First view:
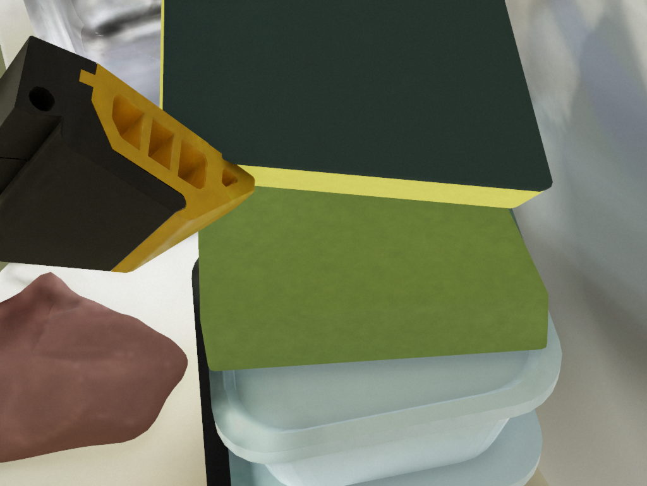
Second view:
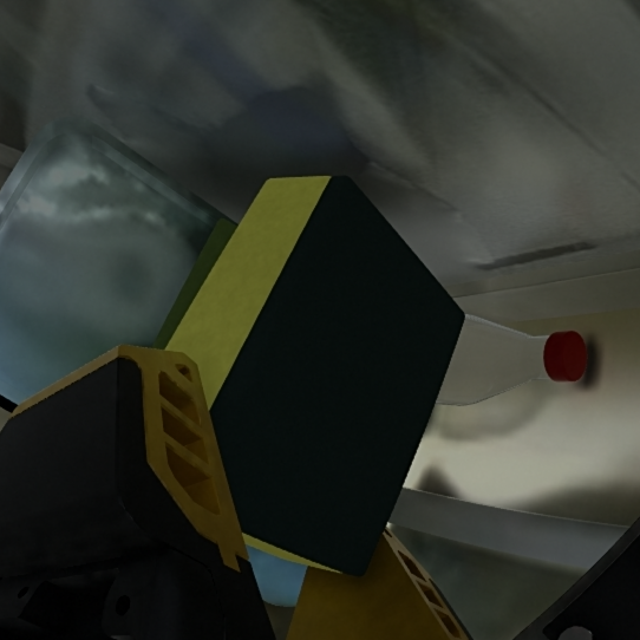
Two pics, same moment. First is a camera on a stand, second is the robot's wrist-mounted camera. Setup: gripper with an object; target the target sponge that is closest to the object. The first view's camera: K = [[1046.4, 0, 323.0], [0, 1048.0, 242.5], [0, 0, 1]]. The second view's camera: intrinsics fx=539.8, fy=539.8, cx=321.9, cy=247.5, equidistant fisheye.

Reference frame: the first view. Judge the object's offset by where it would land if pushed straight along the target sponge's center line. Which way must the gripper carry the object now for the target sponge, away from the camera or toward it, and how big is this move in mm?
Toward the camera, 9 mm.
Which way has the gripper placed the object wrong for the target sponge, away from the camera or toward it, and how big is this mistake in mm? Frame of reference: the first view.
Away from the camera, 9 mm.
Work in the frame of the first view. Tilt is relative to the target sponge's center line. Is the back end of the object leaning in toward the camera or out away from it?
toward
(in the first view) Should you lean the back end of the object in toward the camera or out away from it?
away
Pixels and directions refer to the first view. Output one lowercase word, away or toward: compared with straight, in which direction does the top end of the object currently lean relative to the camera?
toward
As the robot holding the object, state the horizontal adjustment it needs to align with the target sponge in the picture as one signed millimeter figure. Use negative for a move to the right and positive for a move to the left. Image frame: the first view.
-6 mm
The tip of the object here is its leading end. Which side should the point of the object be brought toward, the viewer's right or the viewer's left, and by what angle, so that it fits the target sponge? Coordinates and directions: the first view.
The viewer's right, 7.2°
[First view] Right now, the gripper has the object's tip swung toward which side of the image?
Left
